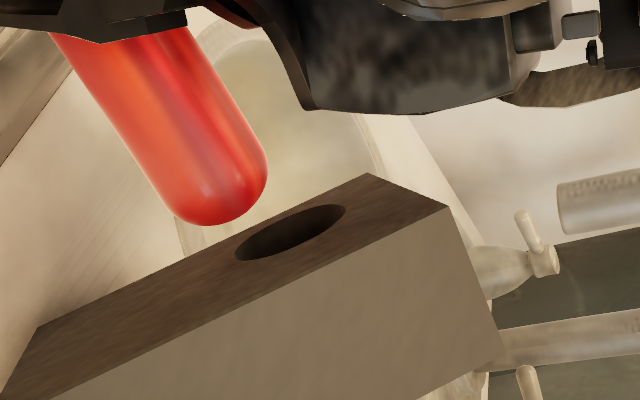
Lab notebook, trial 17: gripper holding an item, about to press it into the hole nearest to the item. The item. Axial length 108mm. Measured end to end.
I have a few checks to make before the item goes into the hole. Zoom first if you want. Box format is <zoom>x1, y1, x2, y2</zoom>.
<zoom>0, 0, 390, 390</zoom>
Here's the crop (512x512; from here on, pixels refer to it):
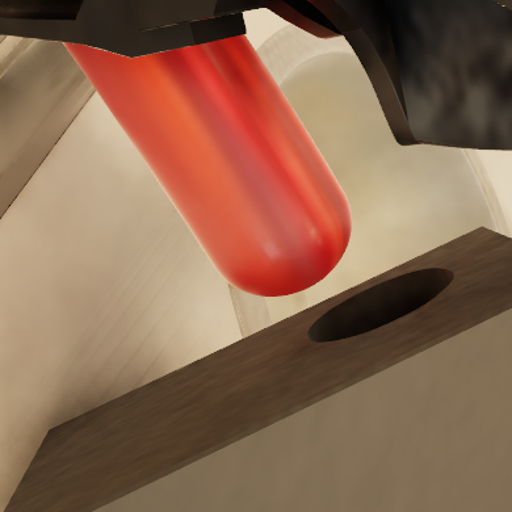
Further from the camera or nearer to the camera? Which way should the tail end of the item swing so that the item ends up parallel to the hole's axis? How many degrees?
Nearer, 7.5°
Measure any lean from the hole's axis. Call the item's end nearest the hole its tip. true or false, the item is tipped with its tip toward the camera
true
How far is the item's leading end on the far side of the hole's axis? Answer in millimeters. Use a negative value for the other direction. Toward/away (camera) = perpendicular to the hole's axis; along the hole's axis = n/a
7
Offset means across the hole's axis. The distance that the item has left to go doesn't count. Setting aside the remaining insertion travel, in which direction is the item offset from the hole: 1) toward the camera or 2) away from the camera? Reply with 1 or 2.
2
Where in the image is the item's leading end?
(319, 281)
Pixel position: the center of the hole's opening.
(380, 303)
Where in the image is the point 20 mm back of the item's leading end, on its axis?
(251, 186)
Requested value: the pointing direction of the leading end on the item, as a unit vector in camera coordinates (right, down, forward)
[0.57, 0.82, 0.10]
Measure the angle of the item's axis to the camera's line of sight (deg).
86.6°
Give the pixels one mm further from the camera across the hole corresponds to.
1.4
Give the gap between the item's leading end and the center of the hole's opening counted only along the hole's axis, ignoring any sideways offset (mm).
6 mm
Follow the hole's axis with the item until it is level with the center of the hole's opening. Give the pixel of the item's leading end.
(334, 314)
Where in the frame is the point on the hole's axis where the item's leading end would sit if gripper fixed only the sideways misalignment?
(365, 269)
